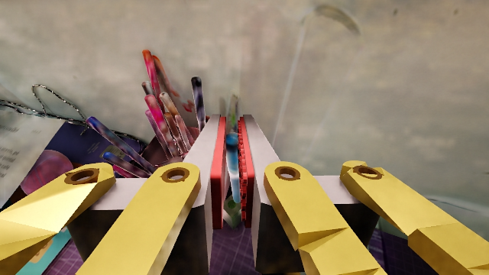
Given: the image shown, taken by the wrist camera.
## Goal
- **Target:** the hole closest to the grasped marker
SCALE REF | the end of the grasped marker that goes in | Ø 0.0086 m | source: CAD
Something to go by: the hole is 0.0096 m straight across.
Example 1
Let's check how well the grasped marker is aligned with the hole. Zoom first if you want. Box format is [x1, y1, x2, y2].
[170, 160, 270, 260]
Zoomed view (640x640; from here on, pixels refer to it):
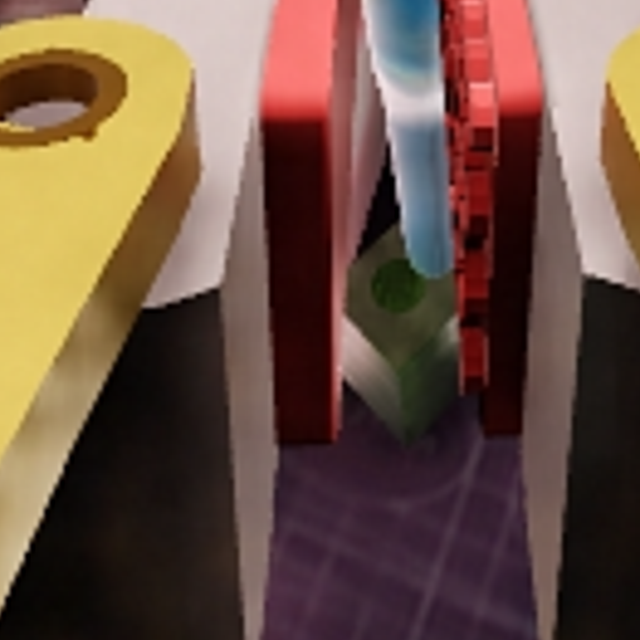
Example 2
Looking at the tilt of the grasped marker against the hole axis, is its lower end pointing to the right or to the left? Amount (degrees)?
Right, 1°
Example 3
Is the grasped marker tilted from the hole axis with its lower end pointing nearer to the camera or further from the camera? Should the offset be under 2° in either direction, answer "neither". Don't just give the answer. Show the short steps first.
If it were straight, the grasped marker would be seen about 20° from end-on
It's seen about 15° from end-on
Its rear end leans 20 - 15 = 5° nearer to the camera, so its lower end points further from the camera
=> Further
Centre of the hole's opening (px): (398, 285)
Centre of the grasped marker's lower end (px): (435, 273)
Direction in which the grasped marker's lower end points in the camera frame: [-0.01, 0.56, 0.83]
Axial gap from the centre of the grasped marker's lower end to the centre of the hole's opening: 4.7 mm
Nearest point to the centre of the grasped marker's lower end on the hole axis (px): (397, 276)
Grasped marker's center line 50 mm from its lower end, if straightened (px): (430, 147)
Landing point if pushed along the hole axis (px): (435, 283)
